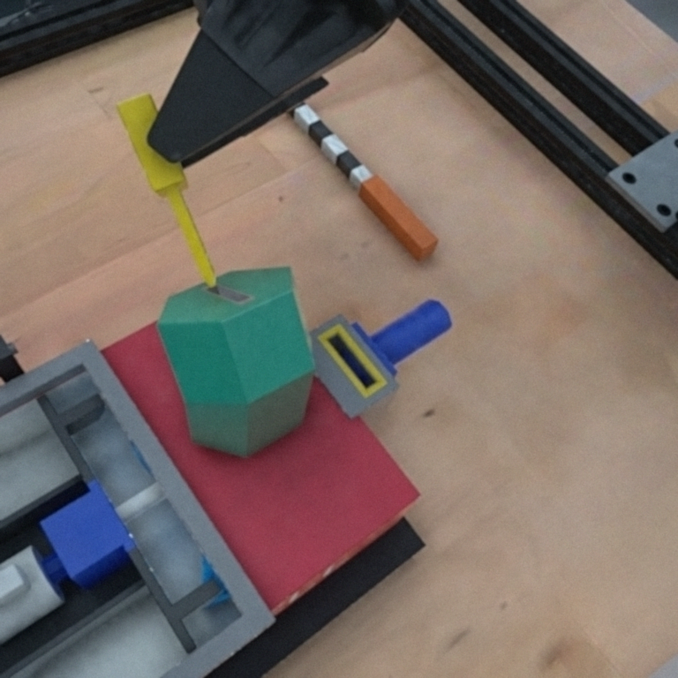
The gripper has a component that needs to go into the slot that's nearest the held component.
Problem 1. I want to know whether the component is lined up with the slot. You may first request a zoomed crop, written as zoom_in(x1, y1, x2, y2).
zoom_in(30, 90, 310, 370)
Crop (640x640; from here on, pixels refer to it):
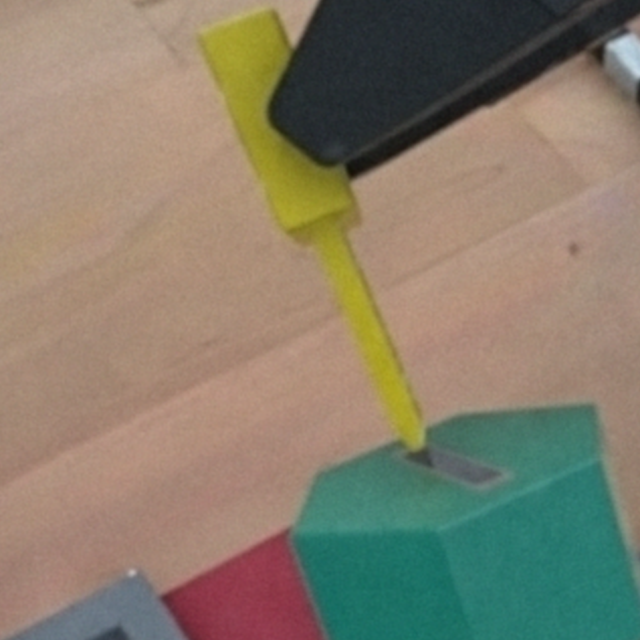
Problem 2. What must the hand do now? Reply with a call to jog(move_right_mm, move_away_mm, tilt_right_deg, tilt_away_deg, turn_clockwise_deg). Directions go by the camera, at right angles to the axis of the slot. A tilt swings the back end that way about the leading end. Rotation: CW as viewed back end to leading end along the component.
jog(3.3, 0.0, 5, -13, -21)
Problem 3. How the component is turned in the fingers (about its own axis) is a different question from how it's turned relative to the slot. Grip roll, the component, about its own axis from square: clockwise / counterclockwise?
clockwise
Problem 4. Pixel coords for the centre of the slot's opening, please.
x=449, y=464
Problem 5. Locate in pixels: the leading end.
x=419, y=444
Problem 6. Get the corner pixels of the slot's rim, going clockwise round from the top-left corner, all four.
x=398, y=456, x=426, y=445, x=504, y=473, x=475, y=486
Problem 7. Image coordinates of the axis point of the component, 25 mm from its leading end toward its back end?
x=350, y=283
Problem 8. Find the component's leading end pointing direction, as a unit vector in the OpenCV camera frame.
[0.36, 0.91, 0.19]
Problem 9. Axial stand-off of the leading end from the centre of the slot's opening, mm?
4.3 mm
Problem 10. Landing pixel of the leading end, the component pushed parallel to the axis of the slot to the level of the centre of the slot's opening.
x=427, y=471
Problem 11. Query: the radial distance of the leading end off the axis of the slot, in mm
3.3 mm
